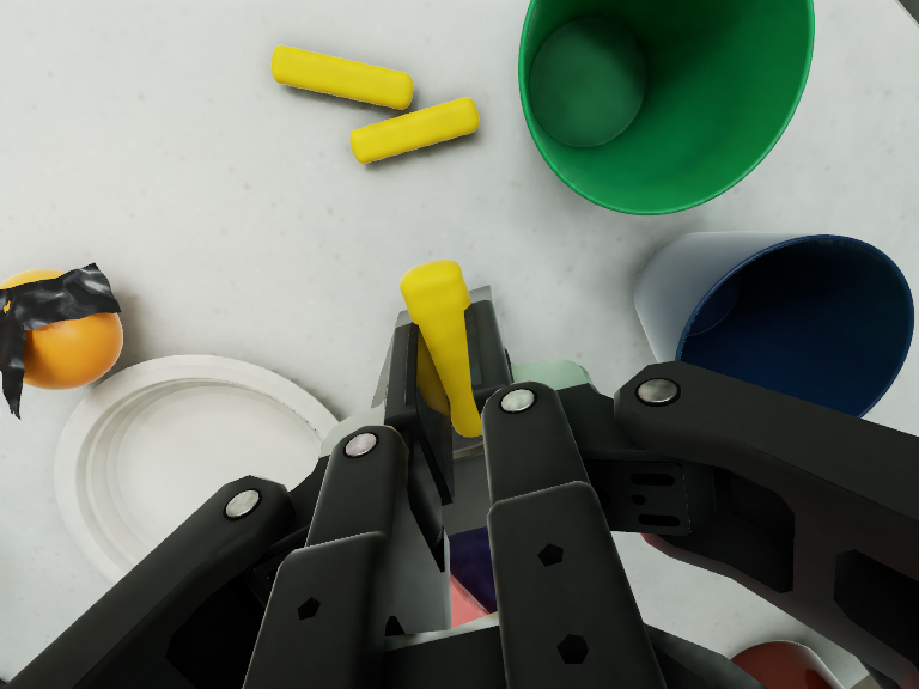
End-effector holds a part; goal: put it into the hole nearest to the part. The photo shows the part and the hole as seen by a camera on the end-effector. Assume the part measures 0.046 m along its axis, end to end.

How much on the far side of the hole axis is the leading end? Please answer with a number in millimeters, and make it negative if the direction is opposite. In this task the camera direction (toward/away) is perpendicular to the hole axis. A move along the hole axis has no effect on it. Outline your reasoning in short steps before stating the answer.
Leading end at (483, 427), hole at (459, 436)
Gap along the axis ≈ 2.0 mm
Pushed straight in, it lands at (485, 434)
Its miss has a component of 7.1 px toward the camera
Scale that way ≈ 2.06 px/mm
Offset = 7.1 / 2.06 = 3.4 mm
So: -3.4
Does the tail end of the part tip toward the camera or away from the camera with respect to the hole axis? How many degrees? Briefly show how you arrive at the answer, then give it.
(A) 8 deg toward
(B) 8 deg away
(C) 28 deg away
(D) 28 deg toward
Leading end at (483, 427)
30 mm back along its center line: (448, 328)
If it were straight, that would be at (446, 321)
The difference has a component of 6.0 px toward the camera
At about 1.47 px/mm, that's 6.0 / 1.47 = 4.1 mm
Its tail end leans asin(4.1 / 30) = 8° that way, so its leading end points away from the camera
So: A
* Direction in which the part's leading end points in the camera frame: [0.28, 0.82, 0.50]
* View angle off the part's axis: 51 deg
